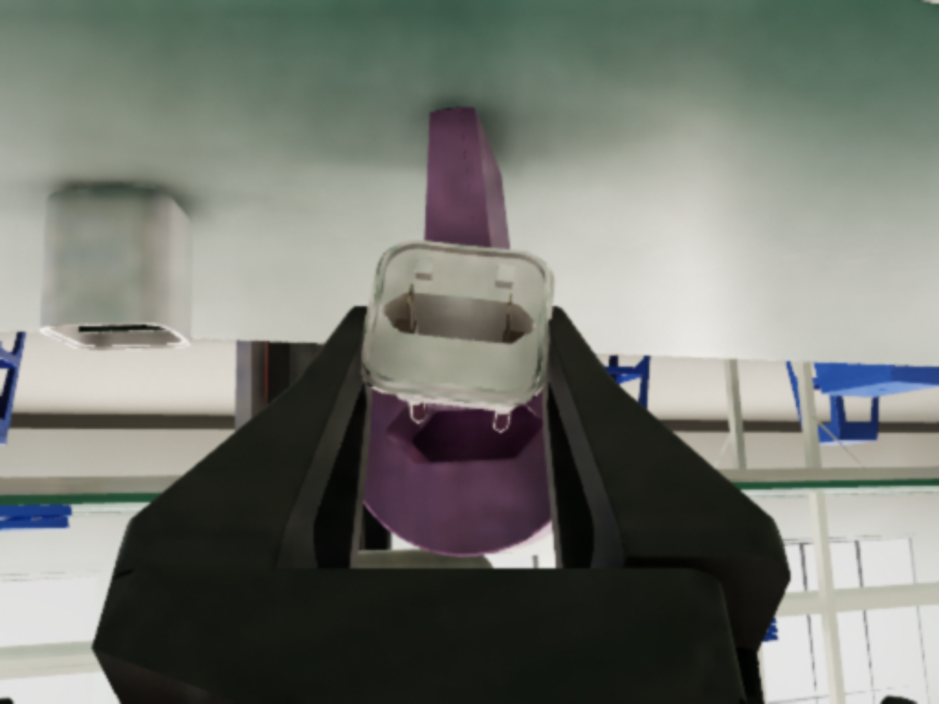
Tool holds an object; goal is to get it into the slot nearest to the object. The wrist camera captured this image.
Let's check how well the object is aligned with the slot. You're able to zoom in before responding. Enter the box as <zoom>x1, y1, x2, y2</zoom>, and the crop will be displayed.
<zoom>310, 300, 560, 550</zoom>
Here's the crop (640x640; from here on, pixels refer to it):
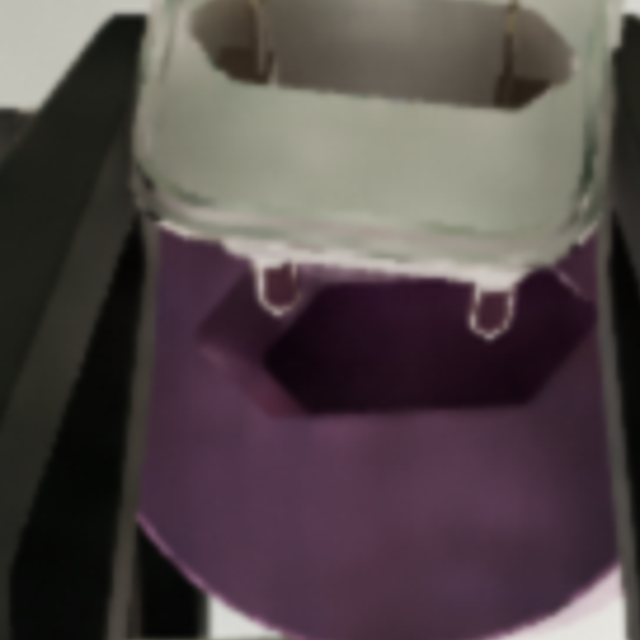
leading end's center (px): (384, 312)
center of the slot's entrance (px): (393, 326)
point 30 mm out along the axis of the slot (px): (321, 286)
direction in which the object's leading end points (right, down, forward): [0.00, 0.53, 0.85]
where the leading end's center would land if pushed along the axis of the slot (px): (394, 317)
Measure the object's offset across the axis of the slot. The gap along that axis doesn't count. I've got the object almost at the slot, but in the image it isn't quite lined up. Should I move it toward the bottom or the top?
bottom
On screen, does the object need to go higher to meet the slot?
No
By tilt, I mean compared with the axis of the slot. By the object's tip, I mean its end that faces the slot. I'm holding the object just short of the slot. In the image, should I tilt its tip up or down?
Up
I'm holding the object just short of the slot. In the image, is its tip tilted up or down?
Down
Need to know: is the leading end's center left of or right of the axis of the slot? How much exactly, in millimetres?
0.1 mm right
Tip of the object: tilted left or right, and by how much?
Left by 9.4°
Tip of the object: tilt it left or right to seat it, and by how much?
Right by 9.4°
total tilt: 24.1°
